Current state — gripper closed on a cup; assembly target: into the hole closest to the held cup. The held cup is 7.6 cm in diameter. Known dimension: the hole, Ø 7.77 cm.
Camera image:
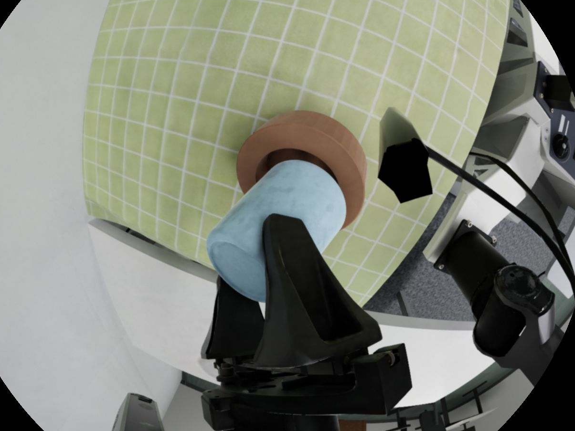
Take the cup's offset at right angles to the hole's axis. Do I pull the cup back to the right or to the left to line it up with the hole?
left
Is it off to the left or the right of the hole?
right
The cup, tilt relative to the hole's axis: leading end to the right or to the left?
right
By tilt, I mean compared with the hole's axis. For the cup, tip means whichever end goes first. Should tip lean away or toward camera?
toward
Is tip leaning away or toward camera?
away
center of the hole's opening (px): (295, 188)
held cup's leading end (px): (301, 203)
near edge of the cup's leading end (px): (321, 167)
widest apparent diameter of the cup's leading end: 92 px
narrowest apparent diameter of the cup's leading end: 71 px
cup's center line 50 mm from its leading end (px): (268, 239)
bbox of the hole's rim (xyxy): [255, 148, 339, 221]
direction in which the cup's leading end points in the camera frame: [0.53, -0.48, 0.70]
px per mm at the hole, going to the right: 1.2
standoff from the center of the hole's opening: 13.8 mm
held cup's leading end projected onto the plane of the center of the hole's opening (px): (306, 193)
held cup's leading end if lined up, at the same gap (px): (290, 198)
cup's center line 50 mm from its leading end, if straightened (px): (278, 250)
